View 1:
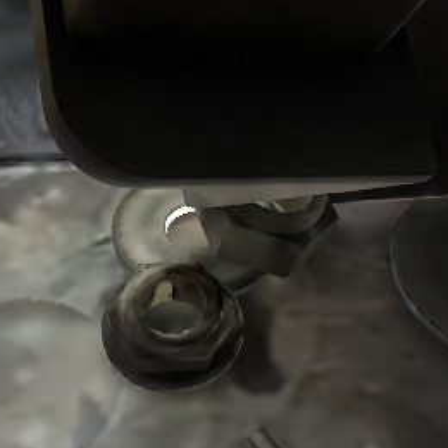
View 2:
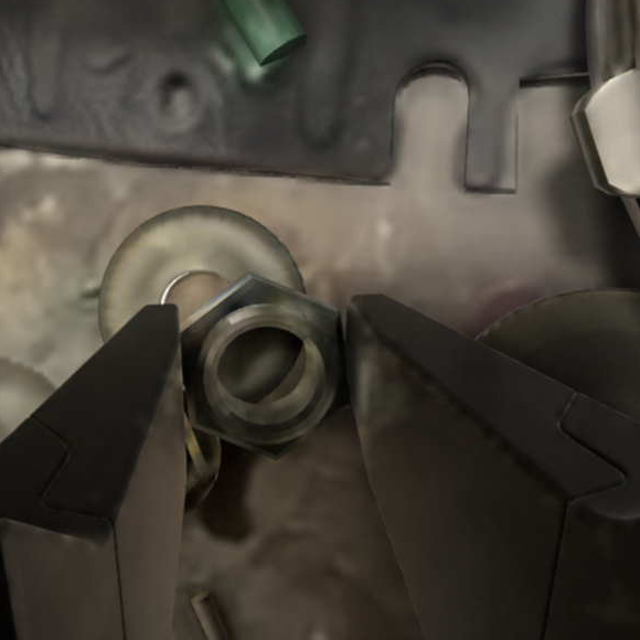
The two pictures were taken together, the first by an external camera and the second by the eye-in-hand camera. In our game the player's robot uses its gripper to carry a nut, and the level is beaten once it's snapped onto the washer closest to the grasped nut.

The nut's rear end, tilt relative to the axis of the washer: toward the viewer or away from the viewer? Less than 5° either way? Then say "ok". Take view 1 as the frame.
ok

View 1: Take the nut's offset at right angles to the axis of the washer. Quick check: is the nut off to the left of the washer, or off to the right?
It's off to the right.

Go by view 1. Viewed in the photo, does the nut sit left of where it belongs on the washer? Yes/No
No

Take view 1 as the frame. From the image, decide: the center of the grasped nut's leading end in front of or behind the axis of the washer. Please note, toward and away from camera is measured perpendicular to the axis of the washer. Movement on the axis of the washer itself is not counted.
in front

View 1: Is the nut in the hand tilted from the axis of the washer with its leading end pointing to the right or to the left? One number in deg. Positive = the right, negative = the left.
-12

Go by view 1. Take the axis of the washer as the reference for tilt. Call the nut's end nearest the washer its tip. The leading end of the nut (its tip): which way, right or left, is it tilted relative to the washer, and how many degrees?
Left, 12°
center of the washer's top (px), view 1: [198, 227]
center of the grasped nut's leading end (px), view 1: [259, 222]
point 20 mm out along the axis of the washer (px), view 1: [200, 139]
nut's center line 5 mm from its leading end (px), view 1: [267, 202]
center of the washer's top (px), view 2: [199, 311]
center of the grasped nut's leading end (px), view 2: [260, 359]
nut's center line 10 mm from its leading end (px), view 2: [267, 376]
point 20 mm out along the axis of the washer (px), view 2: [169, 327]
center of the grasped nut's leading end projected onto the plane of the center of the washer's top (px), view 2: [264, 353]
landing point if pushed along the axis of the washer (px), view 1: [256, 243]

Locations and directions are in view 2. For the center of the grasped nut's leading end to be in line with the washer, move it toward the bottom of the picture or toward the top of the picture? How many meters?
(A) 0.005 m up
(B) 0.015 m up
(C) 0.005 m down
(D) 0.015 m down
A

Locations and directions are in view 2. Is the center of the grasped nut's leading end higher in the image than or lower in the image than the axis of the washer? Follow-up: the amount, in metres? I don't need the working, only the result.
0.005 m lower
